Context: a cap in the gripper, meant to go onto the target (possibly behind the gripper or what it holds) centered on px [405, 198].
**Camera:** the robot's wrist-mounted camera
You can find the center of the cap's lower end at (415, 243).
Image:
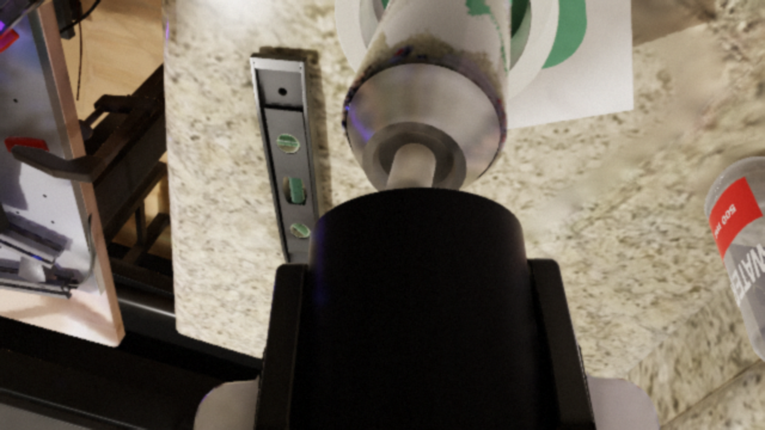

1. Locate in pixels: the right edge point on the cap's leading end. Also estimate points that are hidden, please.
(518, 246)
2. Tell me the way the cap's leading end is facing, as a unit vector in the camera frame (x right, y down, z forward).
[0.00, -0.86, 0.50]
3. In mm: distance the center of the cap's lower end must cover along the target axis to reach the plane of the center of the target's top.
16 mm
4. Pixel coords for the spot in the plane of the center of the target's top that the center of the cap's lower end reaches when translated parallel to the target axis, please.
(424, 201)
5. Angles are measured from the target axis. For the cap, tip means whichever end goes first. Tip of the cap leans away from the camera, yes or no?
No
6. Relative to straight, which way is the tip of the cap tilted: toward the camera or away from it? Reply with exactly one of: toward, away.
toward
